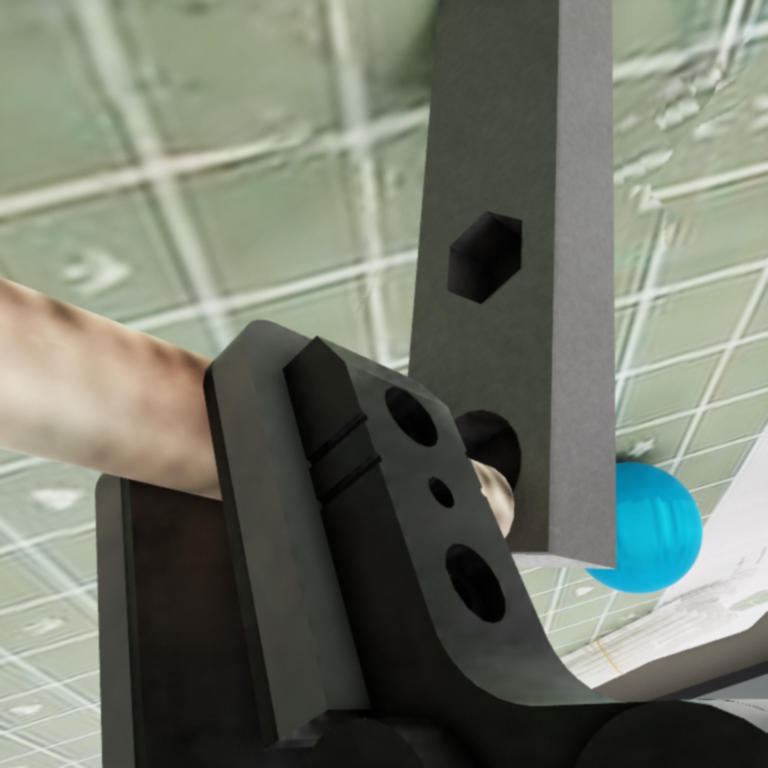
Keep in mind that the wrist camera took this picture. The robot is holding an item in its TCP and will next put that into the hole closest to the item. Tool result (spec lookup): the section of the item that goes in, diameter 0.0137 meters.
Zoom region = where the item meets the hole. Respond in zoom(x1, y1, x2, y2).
zoom(318, 310, 768, 760)
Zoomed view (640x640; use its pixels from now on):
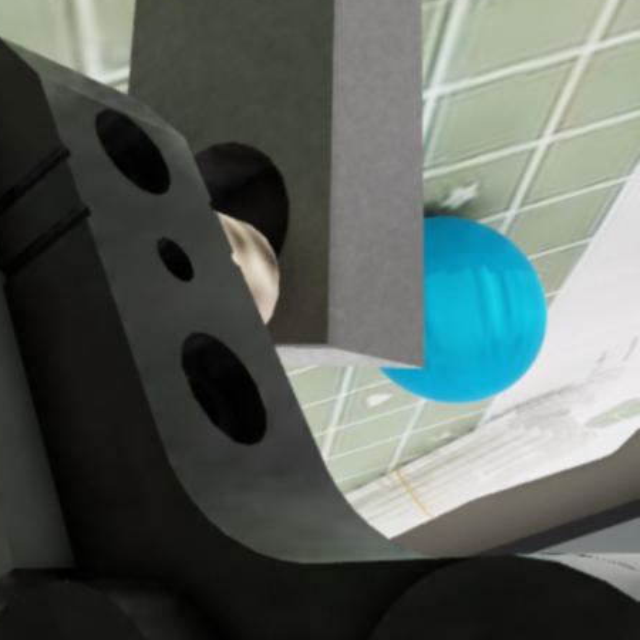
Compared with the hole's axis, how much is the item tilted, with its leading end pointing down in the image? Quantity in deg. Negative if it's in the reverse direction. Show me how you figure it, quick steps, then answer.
Leading end at (227, 287)
10 mm back along its center line: (165, 268)
If it were straight, that would be at (164, 271)
The difference has a component of 3.1 px up in the image
At about 10.39 px/mm, that's 3.1 / 10.39 = 0.3 mm
Its rear end leans asin(0.3 / 10) = 2° that way, so its leading end points down in the image
Answer: 2
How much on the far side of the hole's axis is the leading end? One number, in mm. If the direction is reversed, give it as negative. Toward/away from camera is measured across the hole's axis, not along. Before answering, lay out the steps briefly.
Leading end at (227, 287), hole at (219, 220)
Gap along the axis ≈ 6.1 mm
Pushed straight in, it lands at (261, 296)
Its miss has a component of 59.8 px closer to the camera
Scale that way ≈ 7.25 px/mm
Offset = 59.8 / 7.25 = 8.2 mm
Answer: -8.2
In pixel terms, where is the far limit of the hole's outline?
(161, 205)
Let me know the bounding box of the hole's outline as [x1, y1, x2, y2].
[157, 141, 288, 302]
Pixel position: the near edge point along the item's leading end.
(280, 304)
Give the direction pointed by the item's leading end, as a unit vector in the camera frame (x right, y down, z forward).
[0.68, 0.30, 0.67]
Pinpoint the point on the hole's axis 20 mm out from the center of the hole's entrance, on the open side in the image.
(99, 181)
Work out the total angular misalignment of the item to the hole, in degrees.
2°
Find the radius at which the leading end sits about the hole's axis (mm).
10.6 mm
